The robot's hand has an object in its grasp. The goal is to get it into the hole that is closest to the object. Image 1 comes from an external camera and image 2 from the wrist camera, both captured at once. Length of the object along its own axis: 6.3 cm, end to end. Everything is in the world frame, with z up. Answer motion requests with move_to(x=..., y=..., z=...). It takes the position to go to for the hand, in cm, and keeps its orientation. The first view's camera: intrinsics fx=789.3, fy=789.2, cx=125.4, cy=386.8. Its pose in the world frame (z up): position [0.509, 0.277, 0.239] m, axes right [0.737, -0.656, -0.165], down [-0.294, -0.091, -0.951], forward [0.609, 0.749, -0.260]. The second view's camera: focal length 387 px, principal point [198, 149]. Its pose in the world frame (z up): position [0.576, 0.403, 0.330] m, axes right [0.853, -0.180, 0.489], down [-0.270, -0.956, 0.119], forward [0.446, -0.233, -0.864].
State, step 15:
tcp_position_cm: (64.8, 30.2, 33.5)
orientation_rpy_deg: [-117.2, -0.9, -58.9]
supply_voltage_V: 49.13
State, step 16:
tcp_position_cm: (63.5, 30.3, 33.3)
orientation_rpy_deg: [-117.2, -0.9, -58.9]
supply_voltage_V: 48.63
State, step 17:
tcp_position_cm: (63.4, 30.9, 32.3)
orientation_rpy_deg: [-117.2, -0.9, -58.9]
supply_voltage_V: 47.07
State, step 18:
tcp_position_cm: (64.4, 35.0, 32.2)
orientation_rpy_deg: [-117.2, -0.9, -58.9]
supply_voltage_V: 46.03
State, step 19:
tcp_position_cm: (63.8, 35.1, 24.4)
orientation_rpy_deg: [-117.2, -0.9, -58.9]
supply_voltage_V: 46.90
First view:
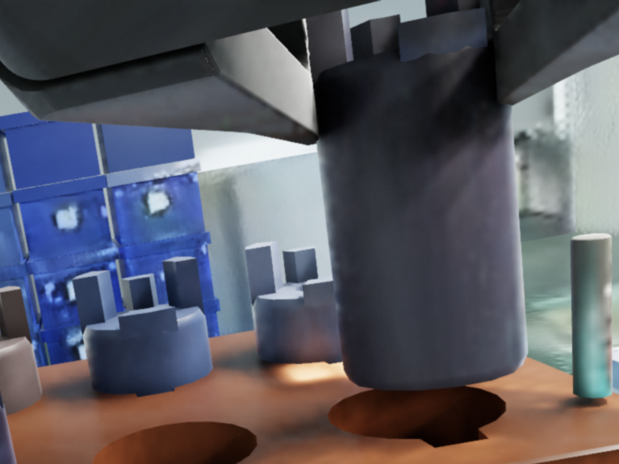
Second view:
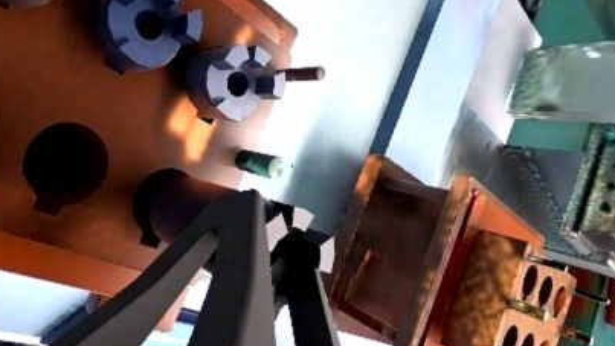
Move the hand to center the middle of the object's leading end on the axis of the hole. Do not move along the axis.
move_to(x=63.4, y=35.2, z=24.4)

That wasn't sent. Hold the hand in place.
move_to(x=63.8, y=35.1, z=24.4)

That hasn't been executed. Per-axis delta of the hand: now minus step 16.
(0.3, 4.8, -8.9)
